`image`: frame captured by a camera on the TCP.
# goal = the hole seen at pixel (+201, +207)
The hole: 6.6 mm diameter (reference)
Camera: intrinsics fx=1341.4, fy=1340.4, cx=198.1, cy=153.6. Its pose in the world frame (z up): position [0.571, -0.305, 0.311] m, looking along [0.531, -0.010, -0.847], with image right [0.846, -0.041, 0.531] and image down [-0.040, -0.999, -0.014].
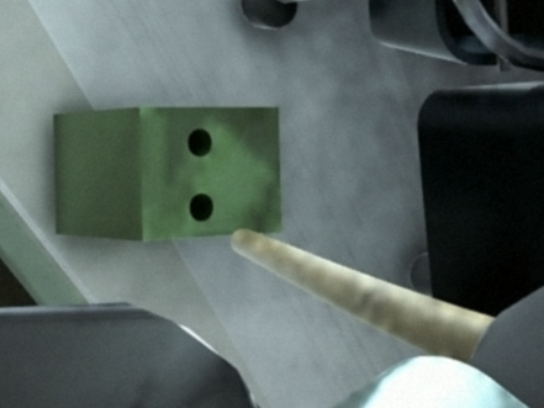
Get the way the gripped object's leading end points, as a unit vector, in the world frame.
[0.45, -0.02, -0.89]
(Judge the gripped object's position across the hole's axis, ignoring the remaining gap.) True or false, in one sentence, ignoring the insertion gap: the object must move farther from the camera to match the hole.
False, it must not move farther from the camera.
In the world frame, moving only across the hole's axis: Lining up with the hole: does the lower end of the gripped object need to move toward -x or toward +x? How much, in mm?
-x, 2 mm
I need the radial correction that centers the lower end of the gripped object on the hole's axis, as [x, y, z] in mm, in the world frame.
[-2.3, 7.5, 0.0]
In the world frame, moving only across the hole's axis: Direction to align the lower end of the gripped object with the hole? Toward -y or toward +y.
+y
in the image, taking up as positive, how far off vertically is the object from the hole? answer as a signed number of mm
-7 mm
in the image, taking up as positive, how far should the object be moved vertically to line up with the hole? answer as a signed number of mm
+7 mm
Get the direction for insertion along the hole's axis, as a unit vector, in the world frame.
[0.00, 0.00, -1.00]
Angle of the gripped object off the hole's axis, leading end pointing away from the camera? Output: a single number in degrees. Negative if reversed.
27
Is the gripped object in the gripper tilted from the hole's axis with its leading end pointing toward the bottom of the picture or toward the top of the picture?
Up
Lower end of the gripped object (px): x=242, y=241
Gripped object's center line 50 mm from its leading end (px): x=275, y=255
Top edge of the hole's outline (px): x=202, y=193
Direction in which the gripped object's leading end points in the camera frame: [-0.09, 0.01, 1.00]
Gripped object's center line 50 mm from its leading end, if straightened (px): x=385, y=251
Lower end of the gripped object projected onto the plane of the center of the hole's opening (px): x=210, y=238
